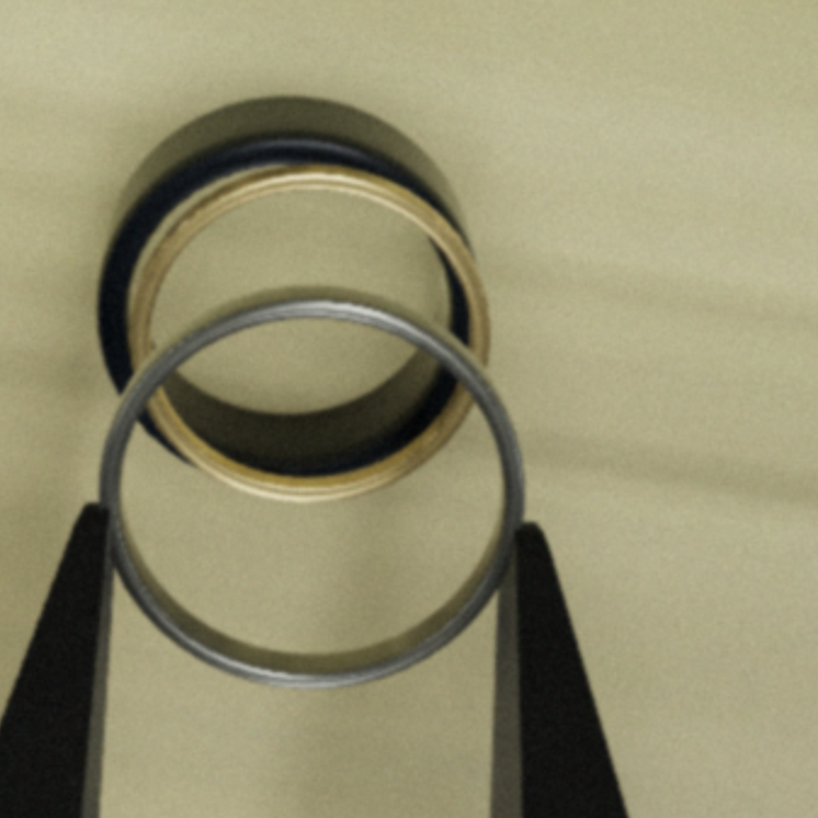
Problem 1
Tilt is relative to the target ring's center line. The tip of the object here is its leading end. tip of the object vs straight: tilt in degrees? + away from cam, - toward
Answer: +5°
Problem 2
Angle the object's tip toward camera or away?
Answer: toward
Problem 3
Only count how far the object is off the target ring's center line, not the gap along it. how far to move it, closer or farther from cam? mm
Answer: farther, 2.8 mm
